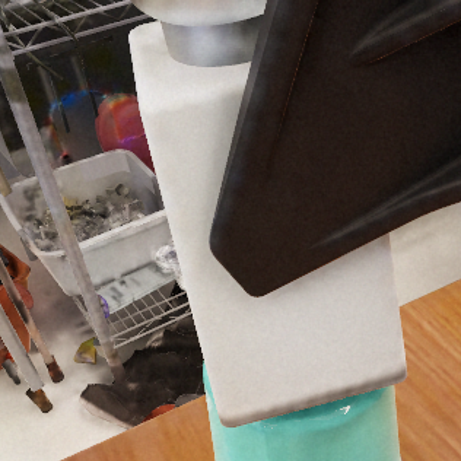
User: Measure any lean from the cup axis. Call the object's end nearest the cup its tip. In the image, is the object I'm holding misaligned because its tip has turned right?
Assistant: Yes
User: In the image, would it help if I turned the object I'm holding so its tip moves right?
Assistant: No
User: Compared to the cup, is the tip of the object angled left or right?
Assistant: Right.
